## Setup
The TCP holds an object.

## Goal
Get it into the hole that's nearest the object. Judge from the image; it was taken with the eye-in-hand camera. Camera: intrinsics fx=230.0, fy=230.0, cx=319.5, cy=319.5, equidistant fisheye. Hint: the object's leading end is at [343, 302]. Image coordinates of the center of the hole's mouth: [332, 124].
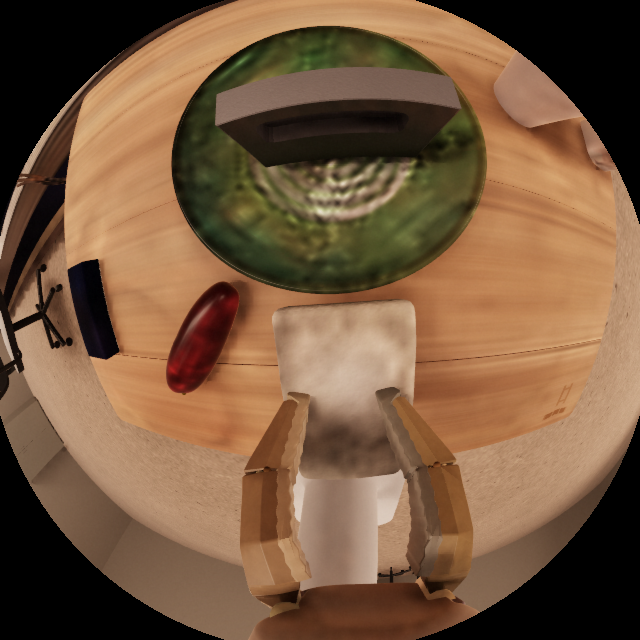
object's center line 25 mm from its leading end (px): [346, 350]
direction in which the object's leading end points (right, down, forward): [-0.07, -0.99, -0.12]
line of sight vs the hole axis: 60 deg
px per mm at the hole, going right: 2.1
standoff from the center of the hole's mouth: 0.0918 m
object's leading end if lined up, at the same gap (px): [349, 303]
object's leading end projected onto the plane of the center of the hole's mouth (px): [327, 126]
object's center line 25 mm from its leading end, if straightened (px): [345, 347]
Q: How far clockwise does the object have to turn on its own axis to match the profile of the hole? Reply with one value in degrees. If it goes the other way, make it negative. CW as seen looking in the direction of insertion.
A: -2
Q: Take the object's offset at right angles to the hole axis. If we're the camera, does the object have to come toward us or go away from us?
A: toward us
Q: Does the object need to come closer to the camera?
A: Yes.
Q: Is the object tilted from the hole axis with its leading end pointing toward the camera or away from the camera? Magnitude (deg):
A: away, 12 deg
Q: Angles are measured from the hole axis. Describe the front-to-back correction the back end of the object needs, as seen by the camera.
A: Leaning away from the camera
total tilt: 12 deg
